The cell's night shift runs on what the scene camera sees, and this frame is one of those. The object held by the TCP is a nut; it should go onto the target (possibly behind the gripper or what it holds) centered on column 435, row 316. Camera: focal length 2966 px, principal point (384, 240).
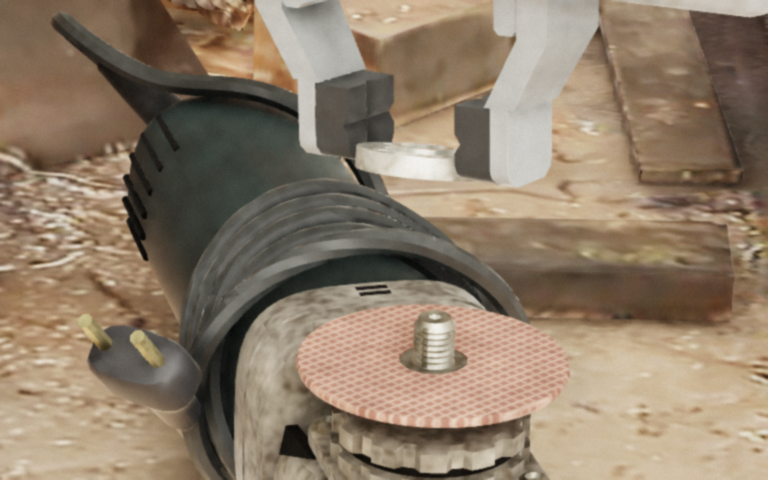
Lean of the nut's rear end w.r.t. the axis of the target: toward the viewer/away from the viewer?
Away

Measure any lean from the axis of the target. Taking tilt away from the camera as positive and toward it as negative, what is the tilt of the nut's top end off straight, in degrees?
+15°

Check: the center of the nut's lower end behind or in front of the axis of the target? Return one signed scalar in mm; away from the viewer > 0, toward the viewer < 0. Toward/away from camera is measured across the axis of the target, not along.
1

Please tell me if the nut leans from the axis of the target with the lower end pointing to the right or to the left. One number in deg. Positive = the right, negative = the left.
-3

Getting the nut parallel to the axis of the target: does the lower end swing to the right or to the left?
Right

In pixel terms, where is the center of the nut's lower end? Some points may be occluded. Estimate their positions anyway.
(420, 172)

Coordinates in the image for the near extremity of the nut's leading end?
(420, 179)

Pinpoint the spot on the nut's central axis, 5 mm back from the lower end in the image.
(422, 150)

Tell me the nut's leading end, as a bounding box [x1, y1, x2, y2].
[354, 163, 485, 181]

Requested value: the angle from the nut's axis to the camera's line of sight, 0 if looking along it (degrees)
84 degrees

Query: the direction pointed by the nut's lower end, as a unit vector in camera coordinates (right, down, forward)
[-0.09, 0.99, 0.13]

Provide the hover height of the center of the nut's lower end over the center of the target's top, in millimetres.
35 mm

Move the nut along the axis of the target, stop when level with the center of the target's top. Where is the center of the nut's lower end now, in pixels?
(415, 315)

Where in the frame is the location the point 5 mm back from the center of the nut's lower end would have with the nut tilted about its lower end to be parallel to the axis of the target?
(421, 151)
